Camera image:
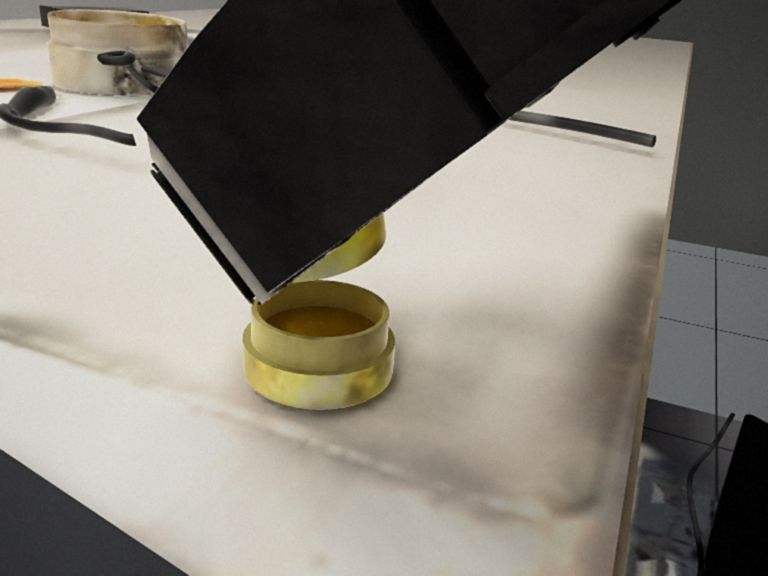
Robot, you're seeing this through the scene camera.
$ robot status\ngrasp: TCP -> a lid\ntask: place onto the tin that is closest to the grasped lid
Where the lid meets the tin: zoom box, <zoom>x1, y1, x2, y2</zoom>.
<zoom>190, 140, 450, 400</zoom>
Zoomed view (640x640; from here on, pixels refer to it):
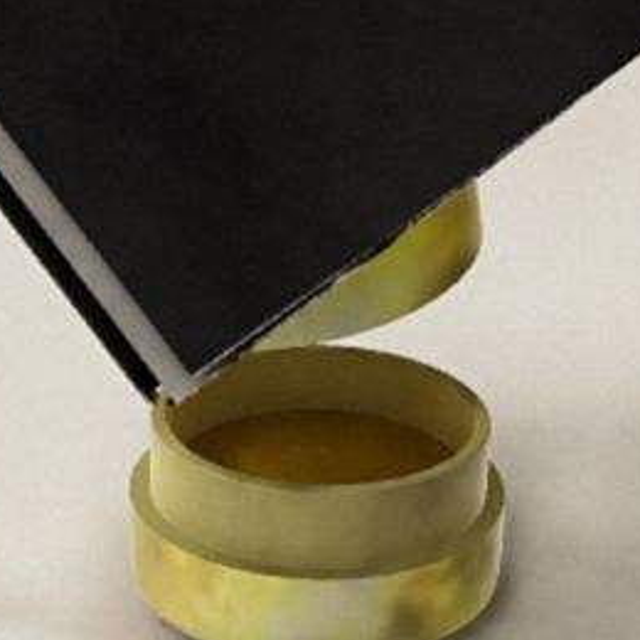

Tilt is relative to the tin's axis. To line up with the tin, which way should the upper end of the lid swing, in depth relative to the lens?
Away from the lens

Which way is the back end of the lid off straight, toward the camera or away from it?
Toward the camera, by 7°.

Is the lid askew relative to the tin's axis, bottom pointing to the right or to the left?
Right

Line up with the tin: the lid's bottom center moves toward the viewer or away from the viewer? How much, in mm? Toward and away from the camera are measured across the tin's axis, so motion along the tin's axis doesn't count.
Toward, 6.9 mm

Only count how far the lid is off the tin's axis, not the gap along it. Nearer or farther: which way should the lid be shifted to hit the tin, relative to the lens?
Nearer

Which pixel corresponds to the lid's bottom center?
[296, 251]

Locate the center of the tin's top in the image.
[321, 411]

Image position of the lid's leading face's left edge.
[110, 274]

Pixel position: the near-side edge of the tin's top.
[320, 492]

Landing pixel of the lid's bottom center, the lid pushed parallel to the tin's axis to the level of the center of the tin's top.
[293, 374]
